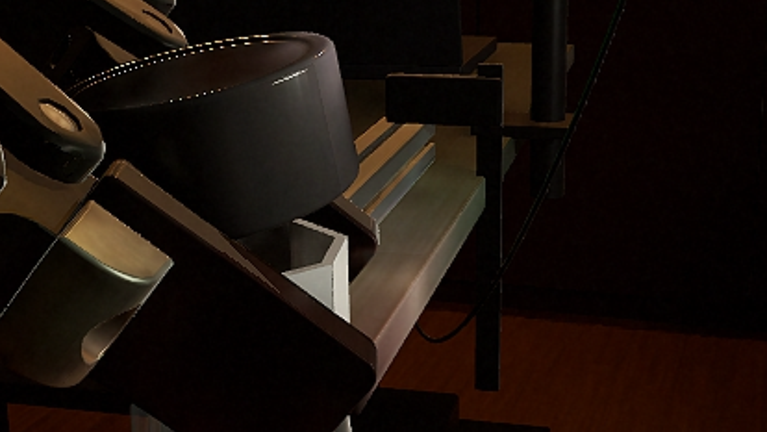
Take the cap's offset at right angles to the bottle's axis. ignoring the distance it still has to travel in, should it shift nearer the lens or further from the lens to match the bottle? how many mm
nearer the lens, 2.7 mm
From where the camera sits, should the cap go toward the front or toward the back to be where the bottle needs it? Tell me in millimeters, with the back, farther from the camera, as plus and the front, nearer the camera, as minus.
-2.7 mm
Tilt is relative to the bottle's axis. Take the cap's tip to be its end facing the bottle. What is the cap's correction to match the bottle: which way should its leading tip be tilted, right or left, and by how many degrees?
Left, 11 degrees
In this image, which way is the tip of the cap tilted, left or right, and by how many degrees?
Right, 11 degrees
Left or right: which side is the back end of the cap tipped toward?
Left
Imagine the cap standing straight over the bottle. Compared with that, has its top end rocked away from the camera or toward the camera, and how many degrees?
Toward the camera, 2 degrees.
